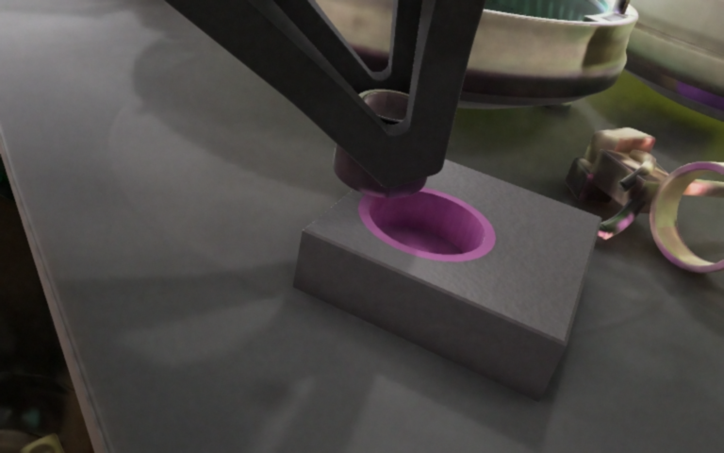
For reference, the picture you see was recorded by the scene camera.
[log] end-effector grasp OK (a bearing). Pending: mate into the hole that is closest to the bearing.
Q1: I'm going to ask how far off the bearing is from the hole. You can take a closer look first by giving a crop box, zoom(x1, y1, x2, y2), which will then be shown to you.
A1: zoom(230, 50, 570, 390)
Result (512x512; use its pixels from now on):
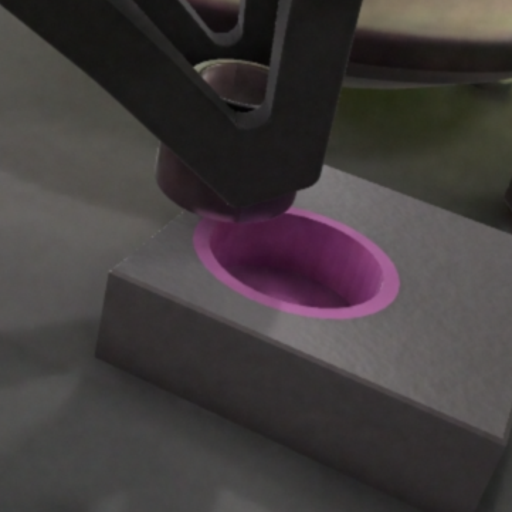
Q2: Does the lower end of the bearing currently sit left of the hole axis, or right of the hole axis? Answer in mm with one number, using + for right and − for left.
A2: -14.8
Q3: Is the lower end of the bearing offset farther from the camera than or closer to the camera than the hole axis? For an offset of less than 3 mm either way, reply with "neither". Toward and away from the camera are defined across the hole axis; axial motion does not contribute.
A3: farther
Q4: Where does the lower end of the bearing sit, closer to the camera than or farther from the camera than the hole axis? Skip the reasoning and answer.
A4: farther
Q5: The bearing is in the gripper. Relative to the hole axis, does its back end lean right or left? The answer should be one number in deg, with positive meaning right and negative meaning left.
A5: -1
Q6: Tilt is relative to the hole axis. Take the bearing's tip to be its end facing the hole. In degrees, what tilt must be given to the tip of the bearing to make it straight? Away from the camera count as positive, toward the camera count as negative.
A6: -5°
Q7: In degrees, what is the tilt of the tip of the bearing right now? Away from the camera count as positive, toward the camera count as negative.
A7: +5°
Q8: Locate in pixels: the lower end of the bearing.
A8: (224,184)
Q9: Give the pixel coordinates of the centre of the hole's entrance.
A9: (296,256)
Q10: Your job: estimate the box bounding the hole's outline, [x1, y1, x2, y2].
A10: [208, 211, 383, 308]
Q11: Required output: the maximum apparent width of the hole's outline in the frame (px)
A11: 179 px
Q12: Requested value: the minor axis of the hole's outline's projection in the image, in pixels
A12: 87 px
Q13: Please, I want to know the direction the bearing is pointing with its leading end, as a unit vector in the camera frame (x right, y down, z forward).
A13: [-0.16, 0.80, 0.58]
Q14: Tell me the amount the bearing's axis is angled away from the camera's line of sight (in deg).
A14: 60°
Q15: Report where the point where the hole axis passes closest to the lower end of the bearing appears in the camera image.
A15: (304,228)
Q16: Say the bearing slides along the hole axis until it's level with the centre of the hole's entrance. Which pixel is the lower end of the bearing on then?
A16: (218,211)
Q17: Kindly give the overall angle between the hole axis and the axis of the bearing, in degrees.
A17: 5°
